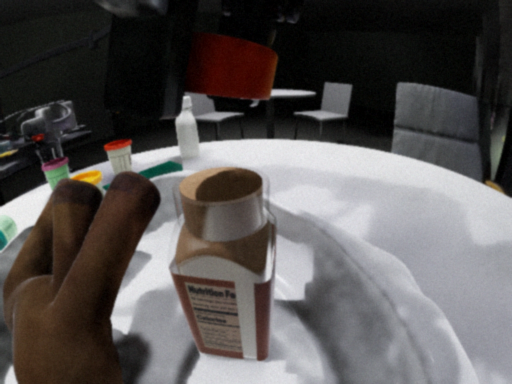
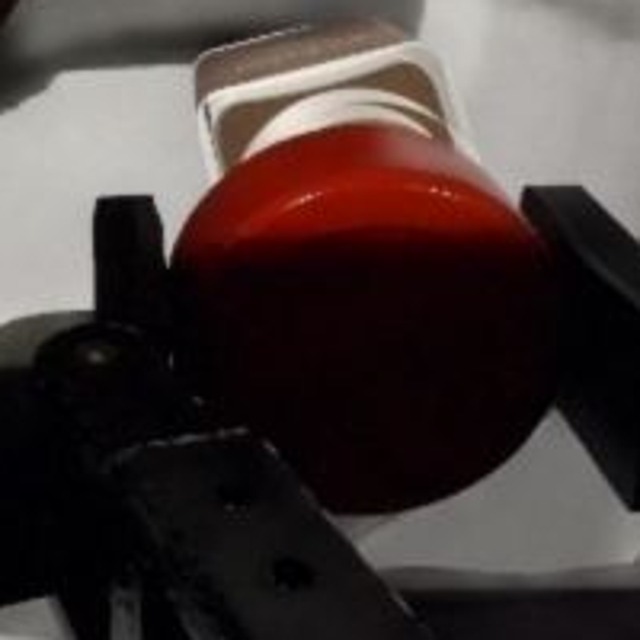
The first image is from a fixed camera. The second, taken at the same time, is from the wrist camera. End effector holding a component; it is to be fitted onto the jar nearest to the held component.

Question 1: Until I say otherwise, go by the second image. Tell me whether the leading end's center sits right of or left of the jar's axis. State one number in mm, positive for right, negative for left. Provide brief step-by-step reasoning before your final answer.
Leading end at (346, 293), jar at (365, 228)
Gap along the axis ≈ 35.8 mm
Pushed straight on, it lands at (318, 228)
Its miss has a component of 47.5 px left
Scale that way ≈ 6.89 px/mm
Offset = 47.5 / 6.89 = 6.9 mm
Answer: -6.9

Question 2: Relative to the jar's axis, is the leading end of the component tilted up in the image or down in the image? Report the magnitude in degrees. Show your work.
Leading end at (346, 293)
10 mm back along its center line: (363, 333)
If it were straight, that would be at (356, 317)
The difference has a component of 16.5 px down in the image
At about 8.52 px/mm, that's 16.5 / 8.52 = 1.9 mm
Its rear end leans asin(1.9 / 10) = 11° that way, so its leading end points up in the image
Answer: Up, 11 deg

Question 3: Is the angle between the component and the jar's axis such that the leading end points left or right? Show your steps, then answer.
Leading end at (346, 293)
10 mm back along its center line: (363, 333)
If it were straight, that would be at (356, 317)
The difference has a component of 7.9 px right
At about 8.95 px/mm, that's 7.9 / 8.95 = 0.9 mm
Its rear end leans asin(0.9 / 10) = 5° that way, so its leading end points left
Answer: Left
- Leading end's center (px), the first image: (202, 88)
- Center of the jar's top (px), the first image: (220, 181)
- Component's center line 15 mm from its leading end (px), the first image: (210, 43)
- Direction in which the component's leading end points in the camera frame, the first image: [-0.19, 0.88, 0.43]
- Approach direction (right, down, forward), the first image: [0.03, 0.90, 0.44]
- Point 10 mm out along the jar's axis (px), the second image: (375, 244)
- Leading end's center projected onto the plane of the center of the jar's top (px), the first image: (211, 188)
